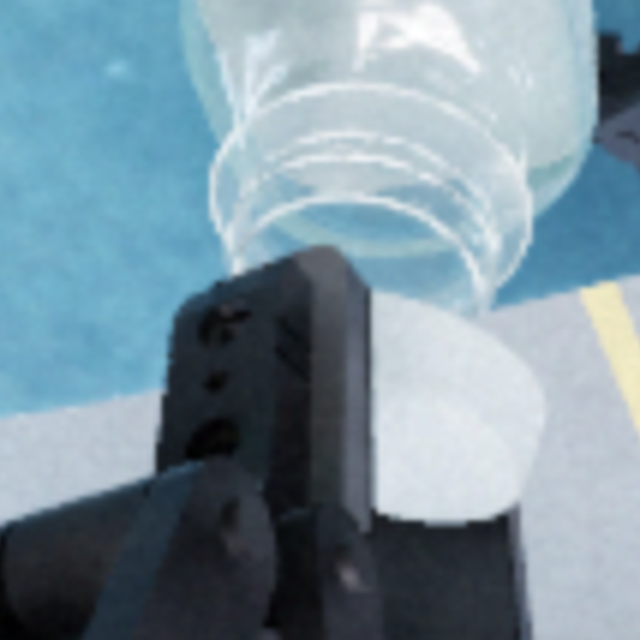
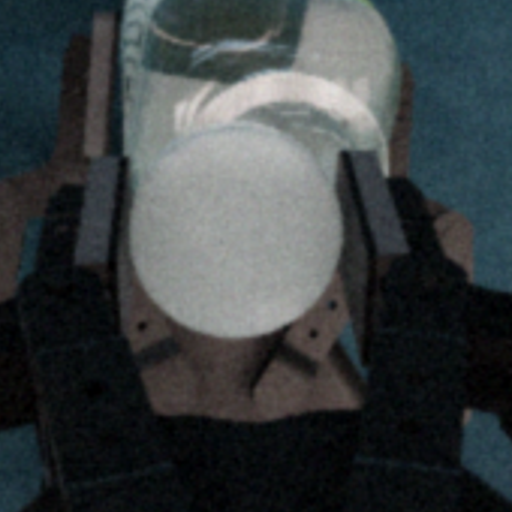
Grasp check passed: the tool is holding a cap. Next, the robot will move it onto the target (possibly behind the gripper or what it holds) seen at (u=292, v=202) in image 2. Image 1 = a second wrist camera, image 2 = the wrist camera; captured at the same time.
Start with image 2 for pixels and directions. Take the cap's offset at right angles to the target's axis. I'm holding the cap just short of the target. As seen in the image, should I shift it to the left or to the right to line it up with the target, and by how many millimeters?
To the right, 11.7 mm

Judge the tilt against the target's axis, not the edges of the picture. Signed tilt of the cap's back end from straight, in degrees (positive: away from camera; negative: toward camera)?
-15°
